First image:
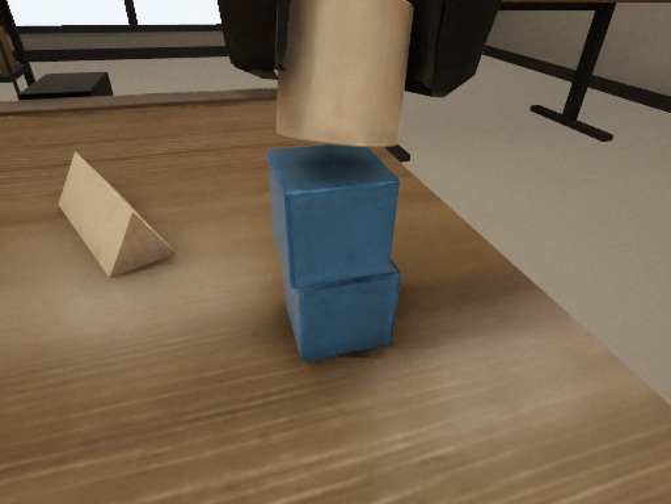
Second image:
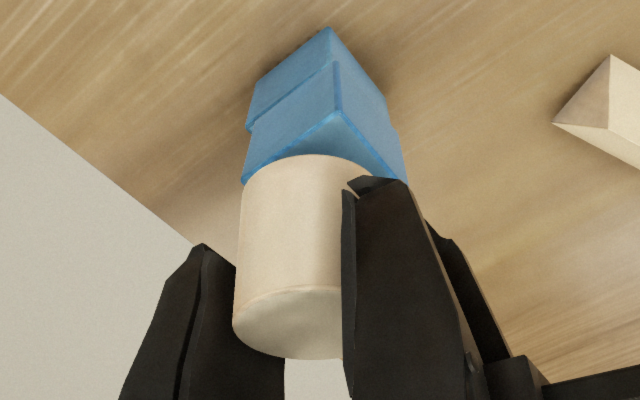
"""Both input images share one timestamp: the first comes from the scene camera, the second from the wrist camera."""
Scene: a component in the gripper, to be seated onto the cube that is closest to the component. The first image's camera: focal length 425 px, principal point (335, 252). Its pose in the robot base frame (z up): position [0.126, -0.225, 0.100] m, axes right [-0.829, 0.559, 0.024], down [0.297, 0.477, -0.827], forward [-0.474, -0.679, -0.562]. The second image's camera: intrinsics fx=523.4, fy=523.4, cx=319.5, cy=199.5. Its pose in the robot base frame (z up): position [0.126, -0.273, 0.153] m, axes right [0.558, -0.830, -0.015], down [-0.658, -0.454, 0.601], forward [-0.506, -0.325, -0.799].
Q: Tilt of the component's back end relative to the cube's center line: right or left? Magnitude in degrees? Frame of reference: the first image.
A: 3° right
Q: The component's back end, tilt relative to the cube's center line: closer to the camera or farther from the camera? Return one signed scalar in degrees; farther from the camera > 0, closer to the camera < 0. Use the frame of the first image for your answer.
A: 14
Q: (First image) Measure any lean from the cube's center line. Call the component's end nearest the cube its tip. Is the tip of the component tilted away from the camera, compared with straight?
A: No
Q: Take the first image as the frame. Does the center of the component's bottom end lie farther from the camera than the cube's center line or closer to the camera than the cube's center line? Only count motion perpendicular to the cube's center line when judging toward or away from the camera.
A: Closer
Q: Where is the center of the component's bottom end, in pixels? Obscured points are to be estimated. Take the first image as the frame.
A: (337, 139)
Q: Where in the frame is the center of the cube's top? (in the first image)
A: (329, 163)
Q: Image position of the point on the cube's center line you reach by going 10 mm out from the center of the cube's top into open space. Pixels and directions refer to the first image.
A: (330, 124)
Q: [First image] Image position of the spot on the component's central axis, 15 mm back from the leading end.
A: (342, 72)
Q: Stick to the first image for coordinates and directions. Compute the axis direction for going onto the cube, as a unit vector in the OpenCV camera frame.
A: [-0.02, 0.83, 0.56]
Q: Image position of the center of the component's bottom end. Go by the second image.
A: (312, 200)
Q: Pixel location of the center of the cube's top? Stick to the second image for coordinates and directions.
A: (326, 189)
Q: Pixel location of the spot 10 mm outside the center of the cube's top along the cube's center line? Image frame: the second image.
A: (326, 217)
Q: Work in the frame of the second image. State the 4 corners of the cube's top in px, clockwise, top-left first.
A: (236, 180), (339, 108), (414, 197), (315, 254)
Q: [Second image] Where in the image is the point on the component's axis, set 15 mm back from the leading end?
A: (313, 261)
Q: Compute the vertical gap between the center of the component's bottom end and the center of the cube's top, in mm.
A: 7.7
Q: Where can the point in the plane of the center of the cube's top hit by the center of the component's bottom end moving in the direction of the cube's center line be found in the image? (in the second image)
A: (313, 180)
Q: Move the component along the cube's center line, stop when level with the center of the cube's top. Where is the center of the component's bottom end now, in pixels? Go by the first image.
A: (336, 168)
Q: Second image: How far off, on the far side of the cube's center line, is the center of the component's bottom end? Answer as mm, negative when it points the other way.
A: -2.4
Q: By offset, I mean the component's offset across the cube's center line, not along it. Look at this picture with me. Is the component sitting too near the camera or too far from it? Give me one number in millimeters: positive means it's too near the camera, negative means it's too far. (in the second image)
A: +2.4 mm
